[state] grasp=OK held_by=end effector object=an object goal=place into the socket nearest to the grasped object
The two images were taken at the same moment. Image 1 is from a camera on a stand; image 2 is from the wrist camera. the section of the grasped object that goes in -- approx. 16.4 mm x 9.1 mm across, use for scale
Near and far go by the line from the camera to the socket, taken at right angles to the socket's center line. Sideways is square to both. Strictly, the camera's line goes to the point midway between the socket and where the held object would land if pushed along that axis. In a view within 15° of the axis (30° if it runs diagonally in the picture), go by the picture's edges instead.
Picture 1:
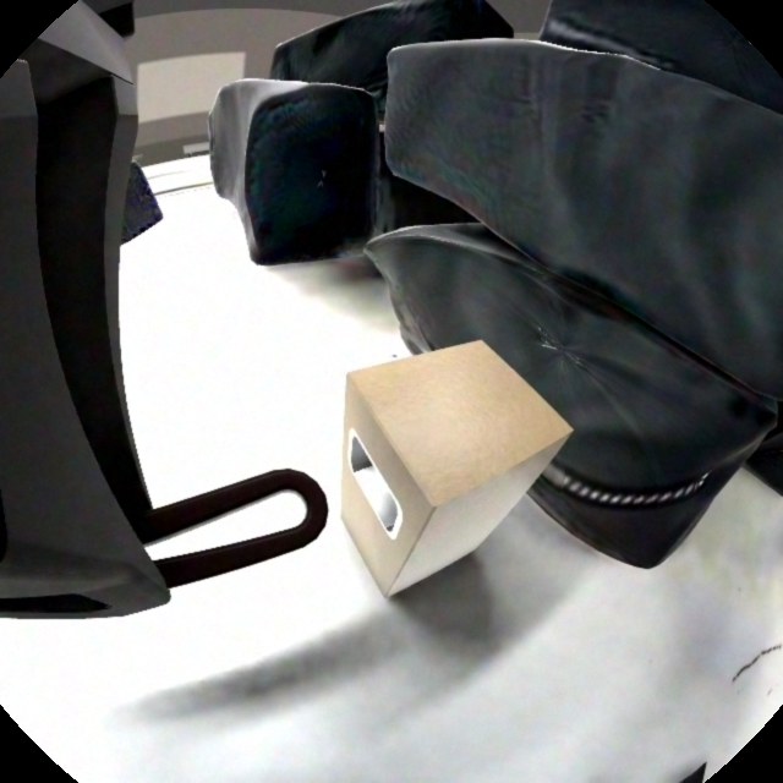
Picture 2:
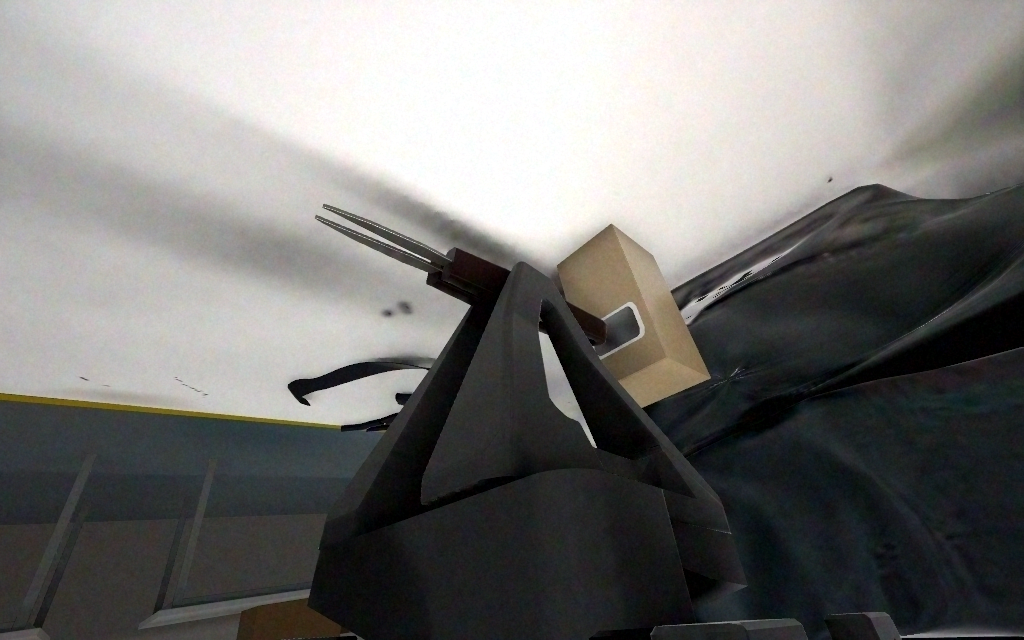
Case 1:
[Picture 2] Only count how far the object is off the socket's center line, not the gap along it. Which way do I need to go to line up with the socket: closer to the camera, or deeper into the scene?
Deeper into the scene.
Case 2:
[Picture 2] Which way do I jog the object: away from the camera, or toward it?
away
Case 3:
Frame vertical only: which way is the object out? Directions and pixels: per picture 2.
Toward the bottom
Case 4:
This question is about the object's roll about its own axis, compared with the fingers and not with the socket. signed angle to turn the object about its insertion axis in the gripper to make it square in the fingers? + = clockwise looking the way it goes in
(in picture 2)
-22°
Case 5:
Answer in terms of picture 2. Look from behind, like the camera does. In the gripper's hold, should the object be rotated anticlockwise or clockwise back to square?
It should be rotated anticlockwise by 22 degrees.
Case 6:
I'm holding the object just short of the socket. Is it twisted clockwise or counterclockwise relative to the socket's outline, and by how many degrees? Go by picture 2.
Clockwise, 24 degrees.
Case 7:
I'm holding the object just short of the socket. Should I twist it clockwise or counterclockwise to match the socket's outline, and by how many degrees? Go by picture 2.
Counterclockwise, 24 degrees.
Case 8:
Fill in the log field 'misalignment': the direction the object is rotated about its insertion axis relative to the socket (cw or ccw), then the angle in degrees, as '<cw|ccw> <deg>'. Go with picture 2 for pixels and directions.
cw 24
